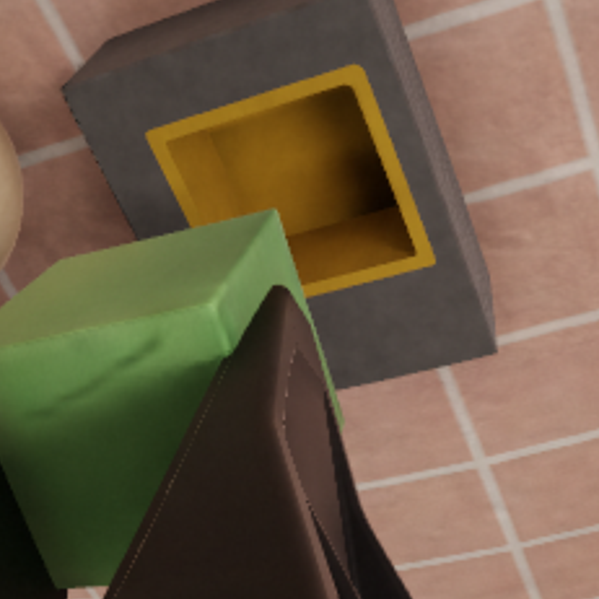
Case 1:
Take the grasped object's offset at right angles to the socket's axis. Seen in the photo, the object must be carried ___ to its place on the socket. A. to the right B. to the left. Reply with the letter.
A

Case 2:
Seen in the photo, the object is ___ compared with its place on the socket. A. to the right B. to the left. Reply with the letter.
B

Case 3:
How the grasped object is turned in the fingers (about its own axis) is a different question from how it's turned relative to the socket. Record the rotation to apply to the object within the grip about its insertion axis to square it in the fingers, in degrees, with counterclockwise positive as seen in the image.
-2°

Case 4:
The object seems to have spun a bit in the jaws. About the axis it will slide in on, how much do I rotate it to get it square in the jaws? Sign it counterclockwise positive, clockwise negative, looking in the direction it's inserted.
-2°

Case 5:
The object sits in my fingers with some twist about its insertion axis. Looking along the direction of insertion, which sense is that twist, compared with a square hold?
Counterclockwise

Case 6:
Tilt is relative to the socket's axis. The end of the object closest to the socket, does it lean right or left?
It leans right.

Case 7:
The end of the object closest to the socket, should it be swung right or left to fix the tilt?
It should be swung left.

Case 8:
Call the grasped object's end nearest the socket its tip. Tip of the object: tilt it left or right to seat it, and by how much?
Left by 4°

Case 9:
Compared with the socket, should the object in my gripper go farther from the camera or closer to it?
It should go closer to the camera.

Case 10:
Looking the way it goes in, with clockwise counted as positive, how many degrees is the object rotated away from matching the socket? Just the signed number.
+3

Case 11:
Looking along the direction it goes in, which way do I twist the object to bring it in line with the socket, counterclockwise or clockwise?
Twist it 3° counterclockwise.

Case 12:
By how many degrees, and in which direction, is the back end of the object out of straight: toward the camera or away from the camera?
12°, toward the camera
